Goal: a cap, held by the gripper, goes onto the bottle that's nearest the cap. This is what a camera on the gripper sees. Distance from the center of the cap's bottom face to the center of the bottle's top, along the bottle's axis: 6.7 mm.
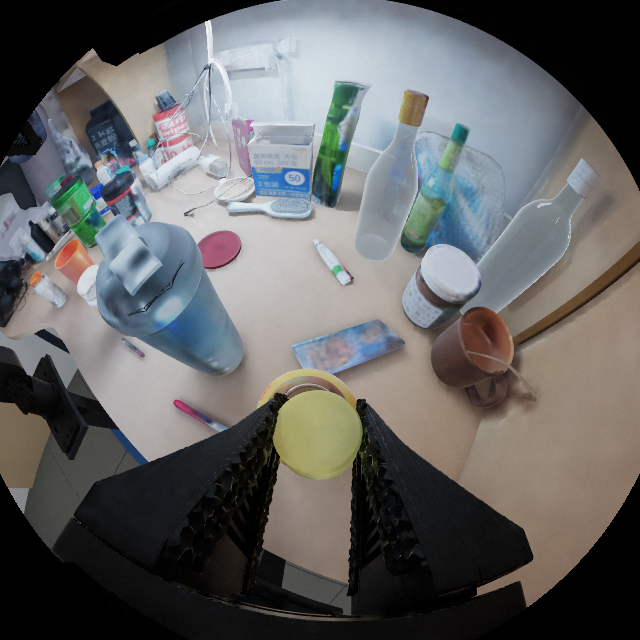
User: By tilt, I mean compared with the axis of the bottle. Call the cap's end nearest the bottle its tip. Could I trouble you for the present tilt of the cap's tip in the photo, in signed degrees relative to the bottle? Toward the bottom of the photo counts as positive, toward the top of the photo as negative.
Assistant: +16°
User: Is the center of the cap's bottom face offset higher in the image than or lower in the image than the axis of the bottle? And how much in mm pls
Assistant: Lower, 11 mm
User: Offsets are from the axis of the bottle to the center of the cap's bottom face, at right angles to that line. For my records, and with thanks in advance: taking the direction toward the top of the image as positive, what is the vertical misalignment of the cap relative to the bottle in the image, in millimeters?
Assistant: -11 mm
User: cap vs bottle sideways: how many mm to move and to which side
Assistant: 4 mm, left
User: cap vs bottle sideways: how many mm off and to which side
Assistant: 4 mm, right
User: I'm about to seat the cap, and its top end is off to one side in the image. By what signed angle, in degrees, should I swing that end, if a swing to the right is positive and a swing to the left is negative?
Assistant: 5°
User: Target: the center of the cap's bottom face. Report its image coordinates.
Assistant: [318, 441]
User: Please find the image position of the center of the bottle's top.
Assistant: [308, 413]
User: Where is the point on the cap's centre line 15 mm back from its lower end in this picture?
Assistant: [317, 430]
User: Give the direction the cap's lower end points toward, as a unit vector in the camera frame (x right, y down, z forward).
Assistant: [0.03, 0.67, 0.74]
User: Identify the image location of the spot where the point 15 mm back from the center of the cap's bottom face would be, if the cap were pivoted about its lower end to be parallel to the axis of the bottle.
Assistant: [320, 443]
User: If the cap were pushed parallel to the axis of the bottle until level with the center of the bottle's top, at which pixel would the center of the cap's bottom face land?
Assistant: [317, 440]
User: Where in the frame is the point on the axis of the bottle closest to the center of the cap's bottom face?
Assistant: [309, 412]
